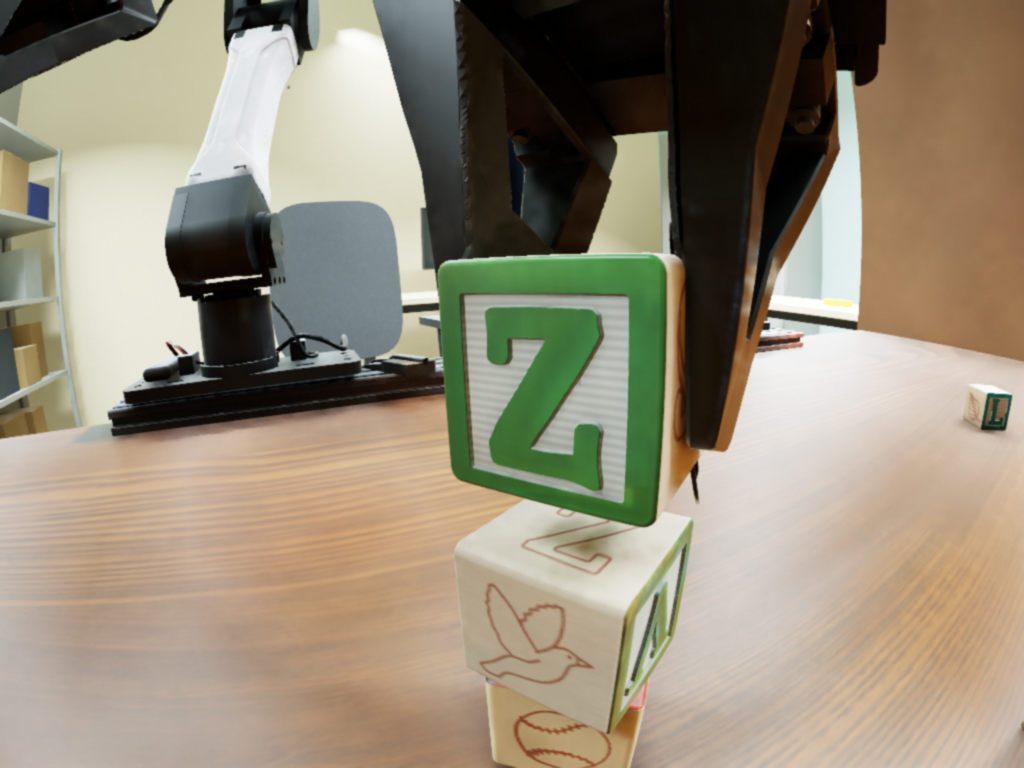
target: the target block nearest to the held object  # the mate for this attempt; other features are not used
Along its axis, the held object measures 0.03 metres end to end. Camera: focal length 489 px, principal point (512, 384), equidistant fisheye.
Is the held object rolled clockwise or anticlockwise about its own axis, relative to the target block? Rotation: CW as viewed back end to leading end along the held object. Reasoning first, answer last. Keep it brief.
Across its leading end, its midline runs from (509, 446) to (688, 481)
Matched to the target block, that would run from (511, 445) to (687, 483)
So it's rolled about 2° anticlockwise
Answer: Anticlockwise

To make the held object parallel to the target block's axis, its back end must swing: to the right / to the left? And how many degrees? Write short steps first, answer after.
Leading end at (592, 463)
30 mm back along its center line: (591, 259)
If it were straight, that would be at (594, 259)
The difference has a component of 2.7 px to the left
At about 7.22 px/mm, that's 2.7 / 7.22 = 0.4 mm
Its back end leans asin(0.4 / 30) = 1° that way, so its leading end points to the right
Answer: Right, 1 degree

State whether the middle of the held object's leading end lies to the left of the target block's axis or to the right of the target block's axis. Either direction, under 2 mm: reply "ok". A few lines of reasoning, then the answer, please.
Leading end at (592, 463), target block at (581, 531)
Gap along the axis ≈ 13.2 mm
Pushed straight on, it lands at (589, 538)
Its miss has a component of 8.5 px to the right
Scale that way ≈ 6.11 px/mm
Offset = 8.5 / 6.11 = 1.4 mm
Answer: ok

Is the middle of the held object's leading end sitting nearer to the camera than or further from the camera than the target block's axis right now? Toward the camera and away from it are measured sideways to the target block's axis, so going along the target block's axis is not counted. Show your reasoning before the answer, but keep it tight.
Leading end at (592, 463), target block at (581, 531)
Gap along the axis ≈ 13.2 mm
Pushed straight on, it lands at (589, 538)
Its miss has a component of 6.5 px nearer to the camera
Scale that way ≈ 3.12 px/mm
Offset = 6.5 / 3.12 = 2.1 mm
Answer: Nearer

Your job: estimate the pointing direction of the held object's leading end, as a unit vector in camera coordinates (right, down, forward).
[0.04, 0.97, 0.24]

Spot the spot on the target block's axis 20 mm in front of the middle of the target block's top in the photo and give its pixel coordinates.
(584, 416)

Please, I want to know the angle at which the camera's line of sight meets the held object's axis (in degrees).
67 degrees

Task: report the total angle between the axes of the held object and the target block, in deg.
1 degree
